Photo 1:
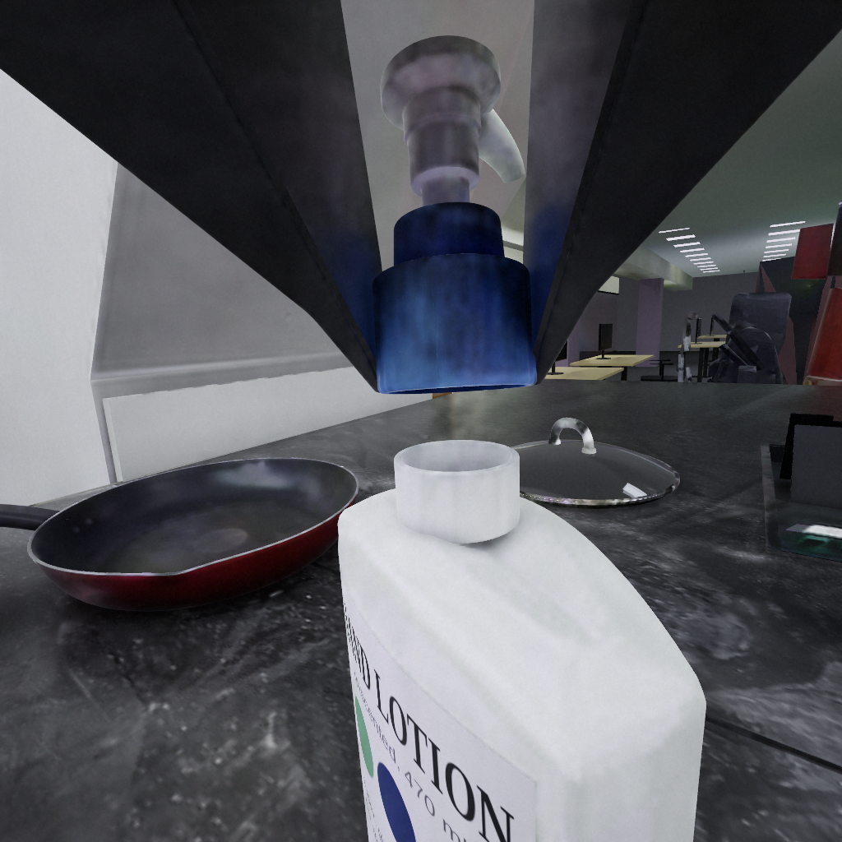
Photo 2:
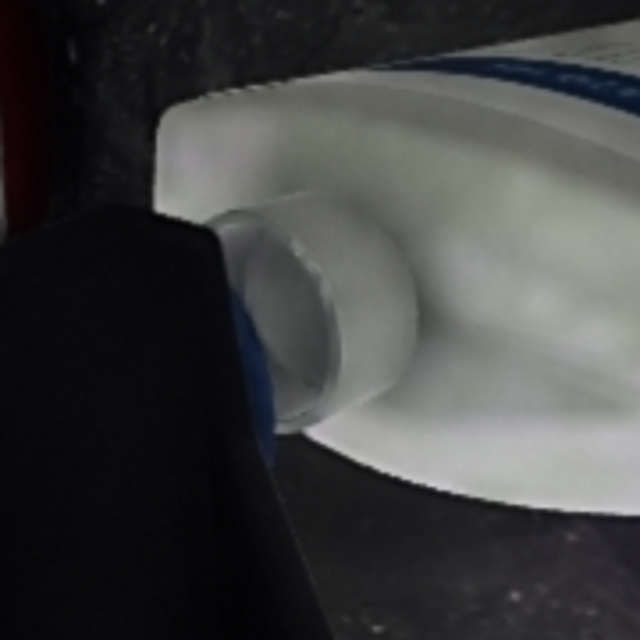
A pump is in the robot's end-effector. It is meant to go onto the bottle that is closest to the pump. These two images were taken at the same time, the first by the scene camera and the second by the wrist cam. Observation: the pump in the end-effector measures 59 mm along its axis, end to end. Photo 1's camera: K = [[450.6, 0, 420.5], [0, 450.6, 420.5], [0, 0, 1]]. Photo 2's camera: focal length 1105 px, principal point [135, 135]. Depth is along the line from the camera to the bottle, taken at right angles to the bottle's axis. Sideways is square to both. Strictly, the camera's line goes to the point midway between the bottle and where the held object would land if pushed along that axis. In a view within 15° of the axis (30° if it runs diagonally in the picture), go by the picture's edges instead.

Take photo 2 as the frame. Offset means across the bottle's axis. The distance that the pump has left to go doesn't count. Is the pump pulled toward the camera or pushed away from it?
pulled
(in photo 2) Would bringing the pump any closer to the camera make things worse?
Yes
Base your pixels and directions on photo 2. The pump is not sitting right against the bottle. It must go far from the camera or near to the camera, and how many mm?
Far from the camera, by 2.9 mm.
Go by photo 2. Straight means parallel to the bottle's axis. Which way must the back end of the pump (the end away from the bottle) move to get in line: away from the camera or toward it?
Toward it
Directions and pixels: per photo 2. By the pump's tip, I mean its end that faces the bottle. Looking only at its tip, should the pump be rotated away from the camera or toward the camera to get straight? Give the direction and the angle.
Away from the camera, 5°
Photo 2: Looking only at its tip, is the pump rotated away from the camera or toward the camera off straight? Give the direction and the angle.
Toward the camera, 5°
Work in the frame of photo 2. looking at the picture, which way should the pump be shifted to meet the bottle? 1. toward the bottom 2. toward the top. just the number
2
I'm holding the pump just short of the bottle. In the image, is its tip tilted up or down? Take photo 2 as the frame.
Down
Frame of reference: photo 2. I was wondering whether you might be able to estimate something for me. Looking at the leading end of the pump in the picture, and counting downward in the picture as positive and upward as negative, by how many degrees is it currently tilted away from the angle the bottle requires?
+8°
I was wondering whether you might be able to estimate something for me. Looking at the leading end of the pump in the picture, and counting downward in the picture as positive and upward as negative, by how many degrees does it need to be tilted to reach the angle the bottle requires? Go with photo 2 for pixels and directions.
-8°
